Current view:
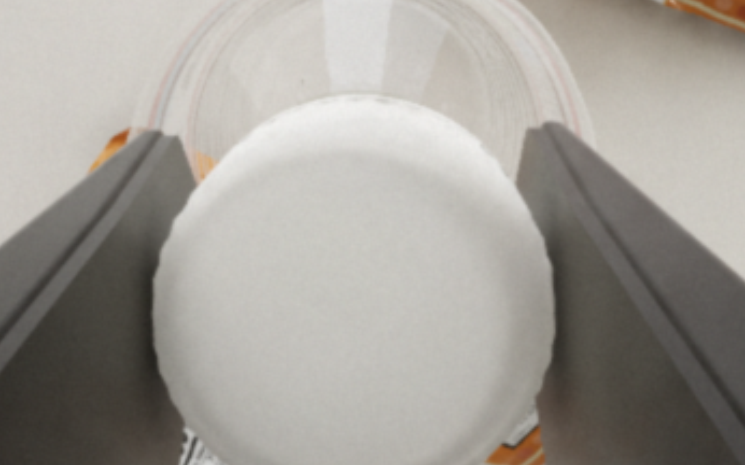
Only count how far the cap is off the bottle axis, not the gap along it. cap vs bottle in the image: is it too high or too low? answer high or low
high
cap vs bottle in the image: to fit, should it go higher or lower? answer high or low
low
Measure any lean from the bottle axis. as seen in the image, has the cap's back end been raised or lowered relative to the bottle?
it's been lowered.
